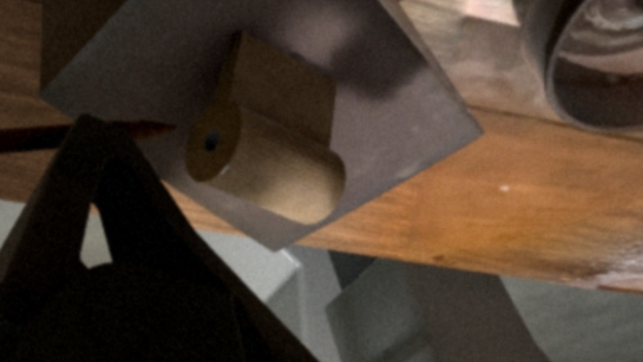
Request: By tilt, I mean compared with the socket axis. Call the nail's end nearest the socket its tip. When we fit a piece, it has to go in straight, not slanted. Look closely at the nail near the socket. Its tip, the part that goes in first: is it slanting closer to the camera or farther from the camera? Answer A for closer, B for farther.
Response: B
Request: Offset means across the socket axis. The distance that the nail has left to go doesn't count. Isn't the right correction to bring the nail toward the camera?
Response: Yes
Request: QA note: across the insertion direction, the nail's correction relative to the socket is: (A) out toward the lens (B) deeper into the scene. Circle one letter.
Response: A
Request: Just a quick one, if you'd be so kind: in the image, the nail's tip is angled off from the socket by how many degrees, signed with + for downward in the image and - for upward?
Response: -17°
